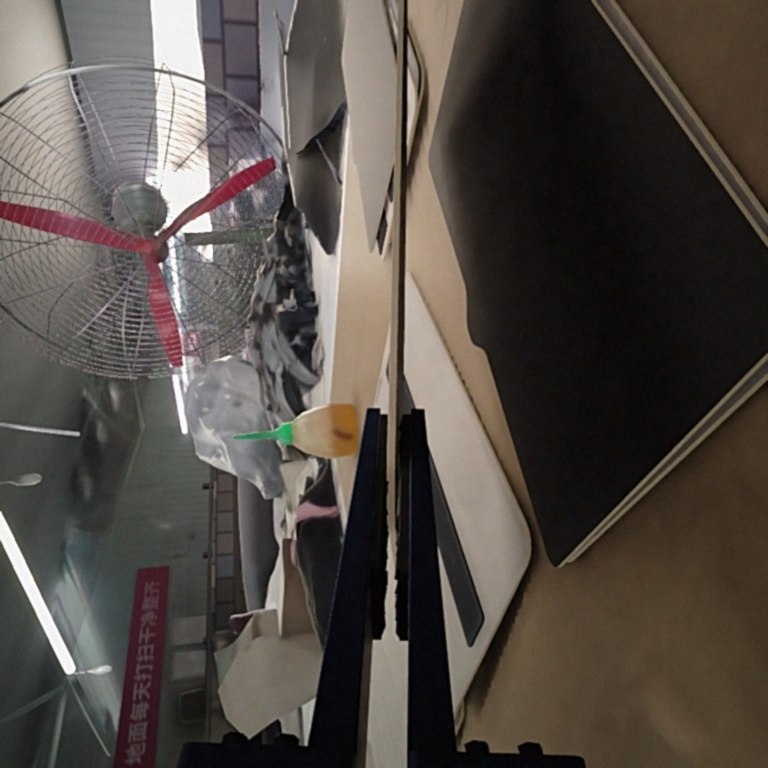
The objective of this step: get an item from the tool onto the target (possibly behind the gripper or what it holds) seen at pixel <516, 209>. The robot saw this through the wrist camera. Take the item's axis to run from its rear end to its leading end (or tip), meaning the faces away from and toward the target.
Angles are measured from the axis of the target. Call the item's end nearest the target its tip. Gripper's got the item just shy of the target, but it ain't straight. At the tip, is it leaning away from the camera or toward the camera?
Toward
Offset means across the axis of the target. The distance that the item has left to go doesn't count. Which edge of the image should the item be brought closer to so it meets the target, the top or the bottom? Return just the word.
top
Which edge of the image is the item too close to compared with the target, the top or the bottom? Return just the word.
bottom
